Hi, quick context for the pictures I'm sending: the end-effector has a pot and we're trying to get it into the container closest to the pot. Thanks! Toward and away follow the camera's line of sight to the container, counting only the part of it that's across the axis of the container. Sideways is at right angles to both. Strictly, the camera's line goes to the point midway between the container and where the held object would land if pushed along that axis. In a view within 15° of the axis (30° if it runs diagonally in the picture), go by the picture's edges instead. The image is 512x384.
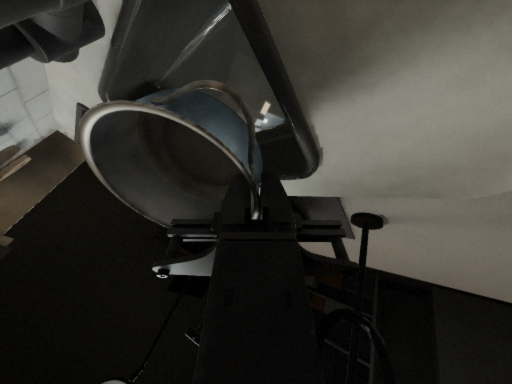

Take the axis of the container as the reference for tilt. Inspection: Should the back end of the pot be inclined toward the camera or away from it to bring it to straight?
The back end should be inclined 19° away from the camera.

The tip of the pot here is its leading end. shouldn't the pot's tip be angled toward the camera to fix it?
yes

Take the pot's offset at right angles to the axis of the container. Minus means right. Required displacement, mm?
19 mm

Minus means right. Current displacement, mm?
-19 mm

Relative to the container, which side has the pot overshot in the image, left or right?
Right

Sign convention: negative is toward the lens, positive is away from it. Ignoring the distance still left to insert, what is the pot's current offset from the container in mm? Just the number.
-36

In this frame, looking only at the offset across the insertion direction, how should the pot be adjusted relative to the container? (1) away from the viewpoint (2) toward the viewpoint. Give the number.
1

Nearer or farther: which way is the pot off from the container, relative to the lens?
Nearer
